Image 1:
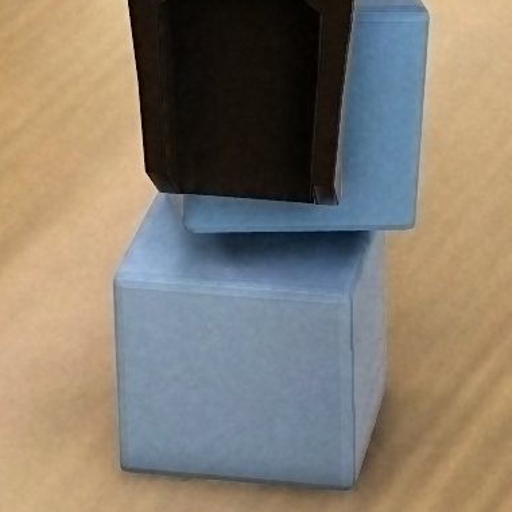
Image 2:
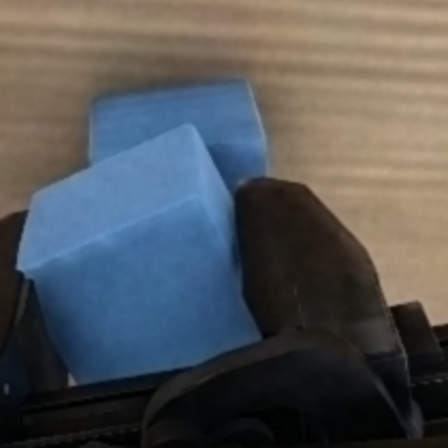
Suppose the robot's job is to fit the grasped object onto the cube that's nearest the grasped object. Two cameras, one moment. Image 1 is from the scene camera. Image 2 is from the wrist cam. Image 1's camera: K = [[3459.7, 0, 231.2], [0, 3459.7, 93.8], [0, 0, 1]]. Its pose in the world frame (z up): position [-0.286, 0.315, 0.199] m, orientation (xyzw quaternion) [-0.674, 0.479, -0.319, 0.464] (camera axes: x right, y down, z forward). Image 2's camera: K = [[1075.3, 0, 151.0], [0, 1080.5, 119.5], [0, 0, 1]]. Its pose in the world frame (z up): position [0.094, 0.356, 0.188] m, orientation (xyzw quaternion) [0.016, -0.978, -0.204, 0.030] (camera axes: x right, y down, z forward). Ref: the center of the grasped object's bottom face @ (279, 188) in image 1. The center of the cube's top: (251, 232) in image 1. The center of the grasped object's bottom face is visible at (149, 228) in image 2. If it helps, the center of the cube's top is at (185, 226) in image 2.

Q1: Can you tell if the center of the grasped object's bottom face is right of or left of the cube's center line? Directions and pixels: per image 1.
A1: right
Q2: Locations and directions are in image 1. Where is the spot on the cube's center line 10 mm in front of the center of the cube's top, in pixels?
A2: (250, 156)
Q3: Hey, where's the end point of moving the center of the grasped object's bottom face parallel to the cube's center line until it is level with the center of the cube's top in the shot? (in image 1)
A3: (279, 214)
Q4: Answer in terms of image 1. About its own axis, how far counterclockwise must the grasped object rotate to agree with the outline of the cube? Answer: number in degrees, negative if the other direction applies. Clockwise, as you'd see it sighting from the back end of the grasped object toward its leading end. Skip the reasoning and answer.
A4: -21
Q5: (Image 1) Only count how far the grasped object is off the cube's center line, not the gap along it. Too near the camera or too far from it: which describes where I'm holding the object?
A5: Too far from it.
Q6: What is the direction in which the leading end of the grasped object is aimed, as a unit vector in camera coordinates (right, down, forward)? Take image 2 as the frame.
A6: [0.01, -0.36, 0.93]
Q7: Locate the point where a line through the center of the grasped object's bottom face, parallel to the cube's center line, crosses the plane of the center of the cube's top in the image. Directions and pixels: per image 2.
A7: (148, 218)
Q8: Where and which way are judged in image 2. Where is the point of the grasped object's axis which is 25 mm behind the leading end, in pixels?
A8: (146, 308)
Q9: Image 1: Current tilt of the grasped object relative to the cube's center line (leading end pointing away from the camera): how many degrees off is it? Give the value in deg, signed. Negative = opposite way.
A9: -3
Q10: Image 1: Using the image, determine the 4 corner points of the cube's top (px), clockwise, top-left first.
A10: (161, 178), (389, 193), (349, 291), (107, 274)
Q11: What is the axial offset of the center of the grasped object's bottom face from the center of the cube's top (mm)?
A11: 3 mm
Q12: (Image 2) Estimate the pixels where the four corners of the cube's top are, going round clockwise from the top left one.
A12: (87, 159), (267, 138), (277, 289), (108, 309)
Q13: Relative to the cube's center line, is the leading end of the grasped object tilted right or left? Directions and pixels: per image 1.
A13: left
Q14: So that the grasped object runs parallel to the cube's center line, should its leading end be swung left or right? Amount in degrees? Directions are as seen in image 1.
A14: right, 4°
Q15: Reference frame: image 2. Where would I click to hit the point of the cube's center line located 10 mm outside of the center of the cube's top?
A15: (190, 257)
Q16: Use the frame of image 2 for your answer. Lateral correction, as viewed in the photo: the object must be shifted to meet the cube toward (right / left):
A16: Right
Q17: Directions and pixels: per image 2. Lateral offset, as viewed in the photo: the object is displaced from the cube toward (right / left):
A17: Left
